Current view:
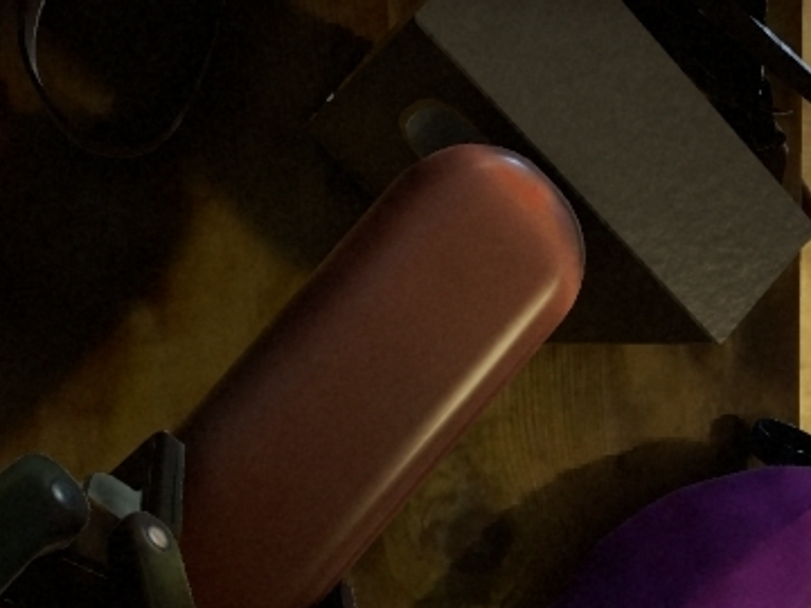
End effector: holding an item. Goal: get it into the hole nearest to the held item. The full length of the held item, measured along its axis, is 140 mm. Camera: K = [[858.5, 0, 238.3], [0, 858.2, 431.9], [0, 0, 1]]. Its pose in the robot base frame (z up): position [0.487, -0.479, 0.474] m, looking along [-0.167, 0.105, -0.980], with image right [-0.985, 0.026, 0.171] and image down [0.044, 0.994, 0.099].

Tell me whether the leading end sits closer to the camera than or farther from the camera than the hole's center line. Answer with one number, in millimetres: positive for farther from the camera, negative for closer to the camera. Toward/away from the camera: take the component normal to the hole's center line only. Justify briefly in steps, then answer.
Leading end at (534,184), hole at (486,186)
Gap along the axis ≈ 3.7 mm
Pushed straight in, it lands at (544,173)
Its miss has a component of 47.3 px closer to the camera
Scale that way ≈ 1.88 px/mm
Offset = 47.3 / 1.88 = 25.2 mm
Answer: -25.2

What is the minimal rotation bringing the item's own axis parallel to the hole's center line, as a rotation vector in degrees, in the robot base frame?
[0, 0, 0]

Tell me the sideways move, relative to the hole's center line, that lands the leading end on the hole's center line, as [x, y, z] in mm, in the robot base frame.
[1.6, -1.5, -26.5]
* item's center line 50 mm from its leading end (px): (395,343)
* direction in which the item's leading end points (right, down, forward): [0.66, -0.75, 0.05]
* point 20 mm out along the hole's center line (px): (437,243)
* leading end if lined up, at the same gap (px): (478,197)
